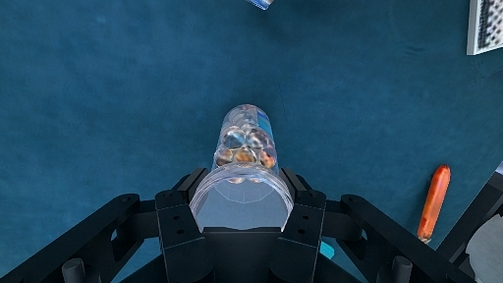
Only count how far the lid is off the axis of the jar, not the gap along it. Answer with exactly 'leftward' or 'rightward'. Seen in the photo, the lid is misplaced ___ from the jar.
leftward

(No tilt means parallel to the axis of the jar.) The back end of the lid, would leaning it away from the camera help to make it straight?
Yes

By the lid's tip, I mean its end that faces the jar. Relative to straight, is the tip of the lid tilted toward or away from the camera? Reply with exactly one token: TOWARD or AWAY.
AWAY

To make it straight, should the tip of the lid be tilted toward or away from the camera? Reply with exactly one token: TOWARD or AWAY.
TOWARD
